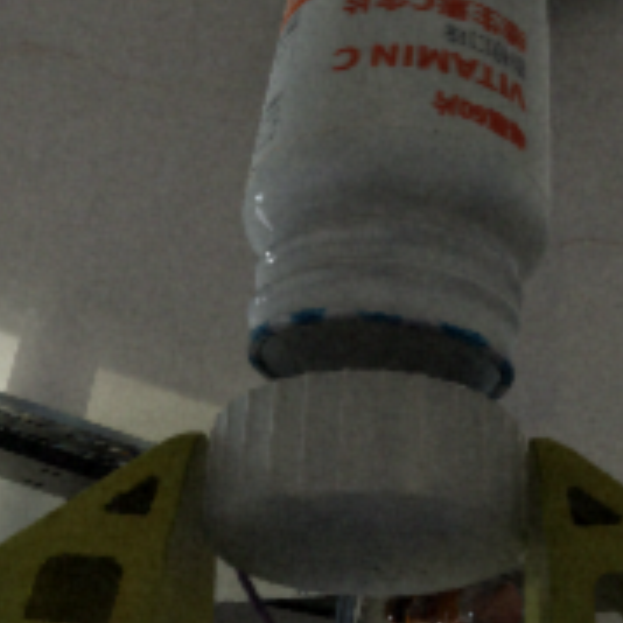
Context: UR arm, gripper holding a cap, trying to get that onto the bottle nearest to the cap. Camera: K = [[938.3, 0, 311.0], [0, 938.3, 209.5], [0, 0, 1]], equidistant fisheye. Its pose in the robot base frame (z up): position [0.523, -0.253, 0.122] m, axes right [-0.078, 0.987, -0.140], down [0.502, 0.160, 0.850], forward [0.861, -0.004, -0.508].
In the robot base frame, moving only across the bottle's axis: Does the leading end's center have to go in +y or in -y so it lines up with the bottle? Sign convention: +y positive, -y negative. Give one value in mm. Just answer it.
-0.2
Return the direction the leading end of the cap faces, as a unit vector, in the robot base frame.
[0.17, -0.06, -0.98]
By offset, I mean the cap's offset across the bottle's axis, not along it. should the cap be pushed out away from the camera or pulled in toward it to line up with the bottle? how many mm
pulled in toward the camera, 5.9 mm
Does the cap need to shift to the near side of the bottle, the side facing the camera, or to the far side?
near
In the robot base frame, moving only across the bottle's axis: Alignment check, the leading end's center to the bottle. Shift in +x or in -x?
-x
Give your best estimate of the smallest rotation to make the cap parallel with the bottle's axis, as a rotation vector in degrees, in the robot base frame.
[4, 10, 0]
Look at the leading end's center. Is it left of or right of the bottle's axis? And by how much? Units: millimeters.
left, 0.4 mm
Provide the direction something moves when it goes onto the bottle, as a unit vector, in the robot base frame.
[0.00, 0.00, -1.00]
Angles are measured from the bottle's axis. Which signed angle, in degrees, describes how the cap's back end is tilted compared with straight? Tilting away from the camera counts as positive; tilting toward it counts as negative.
-9°
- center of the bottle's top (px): (379, 373)
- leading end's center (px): (367, 446)
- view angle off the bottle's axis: 69°
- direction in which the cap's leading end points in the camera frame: [0.06, -0.76, 0.64]
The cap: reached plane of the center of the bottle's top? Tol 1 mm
no
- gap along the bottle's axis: 8.4 mm
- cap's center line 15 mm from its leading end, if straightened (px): (353, 555)
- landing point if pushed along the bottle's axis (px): (374, 388)
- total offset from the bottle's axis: 5.9 mm
